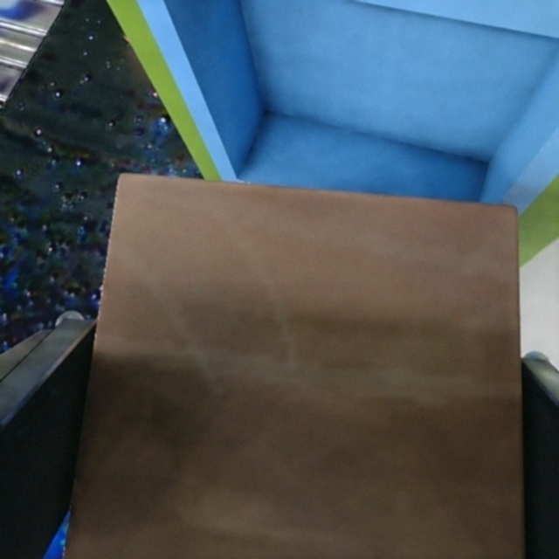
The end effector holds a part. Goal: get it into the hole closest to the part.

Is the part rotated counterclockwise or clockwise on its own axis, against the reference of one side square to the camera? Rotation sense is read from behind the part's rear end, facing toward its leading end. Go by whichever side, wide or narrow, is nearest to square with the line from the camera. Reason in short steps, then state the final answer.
Across its leading end, its midline runs from (161, 231) to (442, 254)
Square to the camera, that would run from (164, 234) to (445, 252)
So it's rolled about 4° clockwise
Answer: clockwise
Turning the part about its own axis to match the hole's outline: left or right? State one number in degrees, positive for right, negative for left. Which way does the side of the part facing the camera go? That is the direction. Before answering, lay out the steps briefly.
Across its leading end, its midline runs from (161, 231) to (442, 254)
Matched to the hole, that would run from (168, 238) to (449, 249)
So it's rolled about 9° right
Answer: -9
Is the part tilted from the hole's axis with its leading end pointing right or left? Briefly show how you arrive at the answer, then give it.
Leading end at (303, 243)
50 mm back along its center line: (284, 512)
If it were straight, that would be at (214, 499)
The difference has a component of 71.4 px right
At about 5.64 px/mm, that's 71.4 / 5.64 = 12.7 mm
Its rear end leans asin(12.7 / 50) = 15° that way, so its leading end points left
Answer: left
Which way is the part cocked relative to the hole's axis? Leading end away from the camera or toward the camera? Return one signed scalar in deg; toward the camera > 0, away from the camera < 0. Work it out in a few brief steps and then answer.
If it were straight, the part would be seen about 72° from end-on
It's seen about 75° from end-on
Its rear end leans 75 - 72 = 3° away from the camera, so its leading end points toward the camera
Answer: 3
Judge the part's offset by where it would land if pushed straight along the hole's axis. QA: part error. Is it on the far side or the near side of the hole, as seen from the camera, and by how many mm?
Far side, 12.5 mm
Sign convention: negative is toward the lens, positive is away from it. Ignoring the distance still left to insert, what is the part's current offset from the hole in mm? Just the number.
12.5
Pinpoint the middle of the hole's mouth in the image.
(352, 140)
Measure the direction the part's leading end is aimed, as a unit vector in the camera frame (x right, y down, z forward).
[0.07, -0.98, 0.19]
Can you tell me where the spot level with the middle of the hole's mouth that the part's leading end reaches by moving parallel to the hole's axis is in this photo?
(329, 166)
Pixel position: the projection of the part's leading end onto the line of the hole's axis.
(322, 226)
